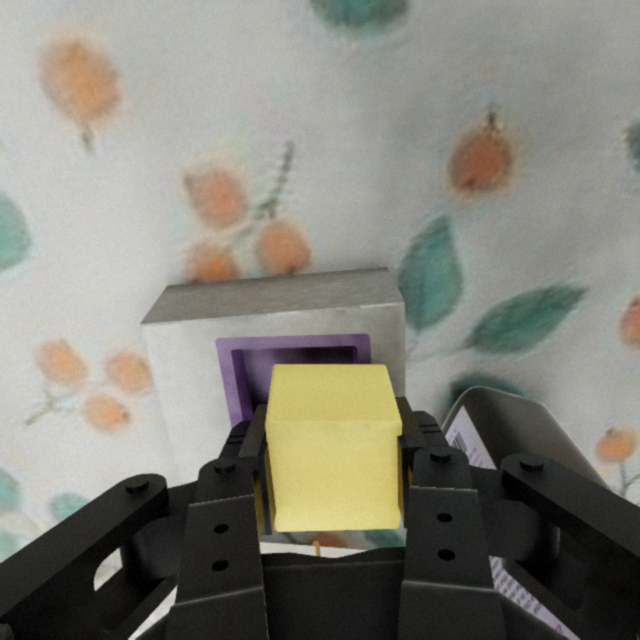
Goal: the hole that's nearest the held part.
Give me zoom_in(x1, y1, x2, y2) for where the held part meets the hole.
zoom_in(180, 240, 500, 560)
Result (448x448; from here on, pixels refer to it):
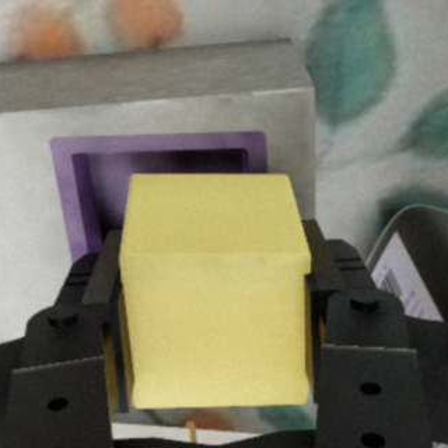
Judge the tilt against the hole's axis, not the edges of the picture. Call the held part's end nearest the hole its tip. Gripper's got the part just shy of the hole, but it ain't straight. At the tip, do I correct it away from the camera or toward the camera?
Toward
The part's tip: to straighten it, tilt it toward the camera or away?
Toward, by 4°.
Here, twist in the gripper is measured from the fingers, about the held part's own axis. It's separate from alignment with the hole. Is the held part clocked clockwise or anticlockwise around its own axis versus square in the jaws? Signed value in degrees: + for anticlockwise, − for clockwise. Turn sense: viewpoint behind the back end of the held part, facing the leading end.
-1
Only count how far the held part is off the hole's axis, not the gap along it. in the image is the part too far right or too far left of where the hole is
too far right
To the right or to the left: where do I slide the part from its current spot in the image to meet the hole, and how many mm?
To the left, 11 mm
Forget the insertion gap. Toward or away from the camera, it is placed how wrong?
Too far away from the camera
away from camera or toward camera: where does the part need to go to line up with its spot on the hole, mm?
toward camera, 3 mm
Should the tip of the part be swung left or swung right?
It should be swung left.
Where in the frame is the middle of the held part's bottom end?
(213, 241)
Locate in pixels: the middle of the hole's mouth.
(168, 224)
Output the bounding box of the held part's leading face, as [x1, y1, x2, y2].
[130, 164, 290, 312]
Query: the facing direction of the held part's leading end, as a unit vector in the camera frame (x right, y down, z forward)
[0.00, -0.35, 0.94]
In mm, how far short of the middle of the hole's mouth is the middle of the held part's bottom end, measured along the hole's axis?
3 mm
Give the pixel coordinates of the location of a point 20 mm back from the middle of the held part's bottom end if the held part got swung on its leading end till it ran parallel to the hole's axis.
(219, 297)
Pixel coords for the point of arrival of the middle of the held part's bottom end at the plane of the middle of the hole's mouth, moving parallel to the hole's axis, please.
(212, 233)
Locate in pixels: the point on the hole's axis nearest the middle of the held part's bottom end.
(168, 232)
